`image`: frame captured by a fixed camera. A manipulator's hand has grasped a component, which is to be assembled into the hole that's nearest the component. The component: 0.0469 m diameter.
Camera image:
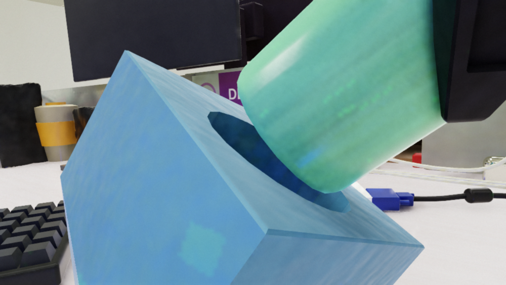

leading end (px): [288, 131]
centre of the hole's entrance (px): [279, 157]
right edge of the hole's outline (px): [350, 205]
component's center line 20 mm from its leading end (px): [341, 89]
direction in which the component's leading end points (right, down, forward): [-0.71, 0.59, 0.38]
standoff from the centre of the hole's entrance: 8.7 mm
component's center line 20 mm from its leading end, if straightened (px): [326, 75]
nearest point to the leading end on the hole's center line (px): [295, 134]
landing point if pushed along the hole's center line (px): [273, 153]
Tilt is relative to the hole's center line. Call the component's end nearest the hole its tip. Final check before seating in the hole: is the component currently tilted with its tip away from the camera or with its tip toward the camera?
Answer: It is tilted with its tip 10.0° away from the camera.
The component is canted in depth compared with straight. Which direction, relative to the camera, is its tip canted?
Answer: Away from the camera
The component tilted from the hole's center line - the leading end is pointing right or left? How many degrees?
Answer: 16.9 deg left
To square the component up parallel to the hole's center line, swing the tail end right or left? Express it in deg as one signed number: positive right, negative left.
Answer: -16.9
